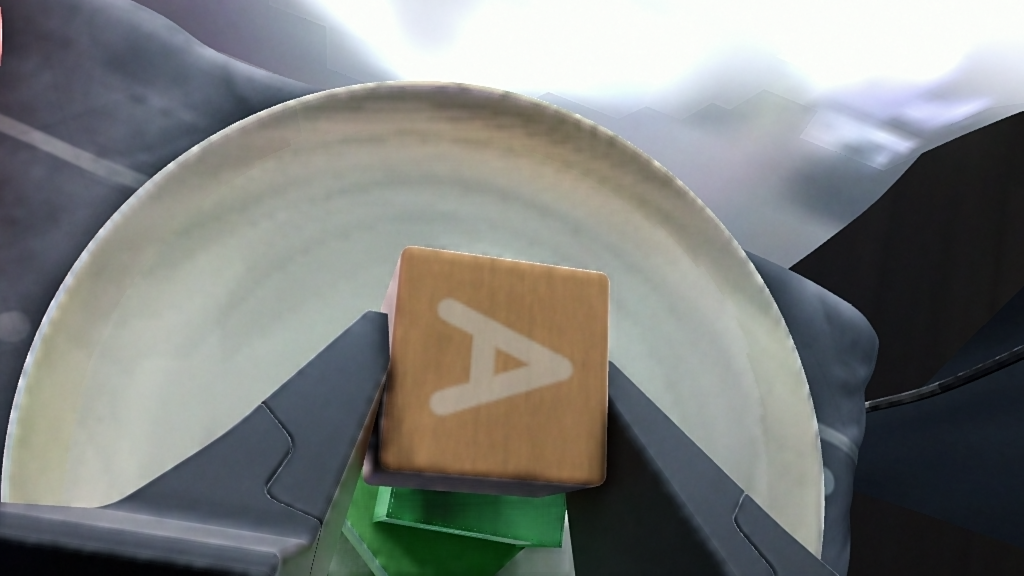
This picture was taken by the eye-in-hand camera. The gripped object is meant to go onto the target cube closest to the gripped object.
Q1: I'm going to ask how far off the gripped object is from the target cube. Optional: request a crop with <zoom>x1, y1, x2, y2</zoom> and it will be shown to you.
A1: <zoom>170, 66, 680, 576</zoom>
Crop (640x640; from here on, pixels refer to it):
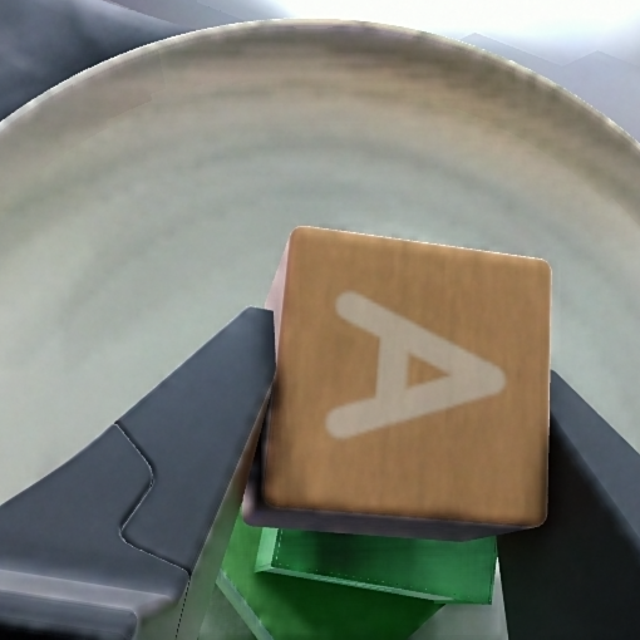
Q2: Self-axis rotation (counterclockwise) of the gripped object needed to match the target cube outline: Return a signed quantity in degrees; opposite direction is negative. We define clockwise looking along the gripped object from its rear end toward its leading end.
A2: -6
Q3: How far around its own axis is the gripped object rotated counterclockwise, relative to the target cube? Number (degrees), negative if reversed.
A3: 6
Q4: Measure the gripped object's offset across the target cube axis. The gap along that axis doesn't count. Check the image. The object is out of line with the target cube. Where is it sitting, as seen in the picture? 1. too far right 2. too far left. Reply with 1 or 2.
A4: 2
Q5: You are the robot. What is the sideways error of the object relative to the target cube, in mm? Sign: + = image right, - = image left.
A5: -7.3 mm
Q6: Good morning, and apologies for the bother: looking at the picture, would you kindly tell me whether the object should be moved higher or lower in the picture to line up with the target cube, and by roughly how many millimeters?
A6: Lower, by 5.3 mm
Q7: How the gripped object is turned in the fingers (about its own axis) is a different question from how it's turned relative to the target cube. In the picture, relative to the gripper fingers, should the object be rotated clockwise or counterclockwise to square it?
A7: It should be rotated clockwise.
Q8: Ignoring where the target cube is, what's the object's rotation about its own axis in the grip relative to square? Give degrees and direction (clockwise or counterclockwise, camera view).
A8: 5° counterclockwise
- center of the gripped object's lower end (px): [365, 419]
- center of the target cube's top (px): [401, 472]
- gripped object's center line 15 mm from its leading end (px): [390, 397]
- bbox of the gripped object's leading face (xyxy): [239, 297, 478, 543]
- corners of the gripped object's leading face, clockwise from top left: [264, 297], [478, 323], [469, 543], [239, 526]
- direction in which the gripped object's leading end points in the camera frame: [-0.25, 0.29, 0.92]
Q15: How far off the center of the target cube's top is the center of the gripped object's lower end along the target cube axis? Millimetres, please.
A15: Unclear from nearly end-on: about 4 to 20 mm. A look from the side would settle it.
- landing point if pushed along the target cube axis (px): [350, 432]
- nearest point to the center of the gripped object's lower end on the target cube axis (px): [420, 462]
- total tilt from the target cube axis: 0°
